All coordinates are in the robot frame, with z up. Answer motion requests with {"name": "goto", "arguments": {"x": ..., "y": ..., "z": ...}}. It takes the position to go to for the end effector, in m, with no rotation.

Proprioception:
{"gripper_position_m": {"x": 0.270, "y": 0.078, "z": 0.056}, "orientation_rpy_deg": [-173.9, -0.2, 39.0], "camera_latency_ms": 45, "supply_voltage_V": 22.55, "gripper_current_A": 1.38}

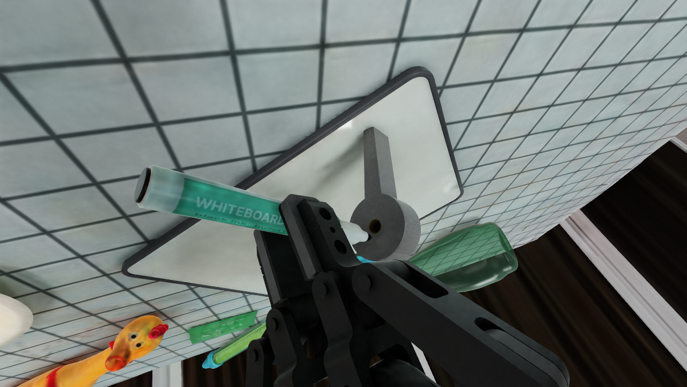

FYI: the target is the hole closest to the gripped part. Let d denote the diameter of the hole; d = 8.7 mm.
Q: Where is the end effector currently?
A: {"x": 0.270, "y": 0.078, "z": 0.056}
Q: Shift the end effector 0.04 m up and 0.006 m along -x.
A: {"name": "goto", "arguments": {"x": 0.264, "y": 0.078, "z": 0.096}}
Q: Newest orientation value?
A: [-173.9, -0.2, 39.0]
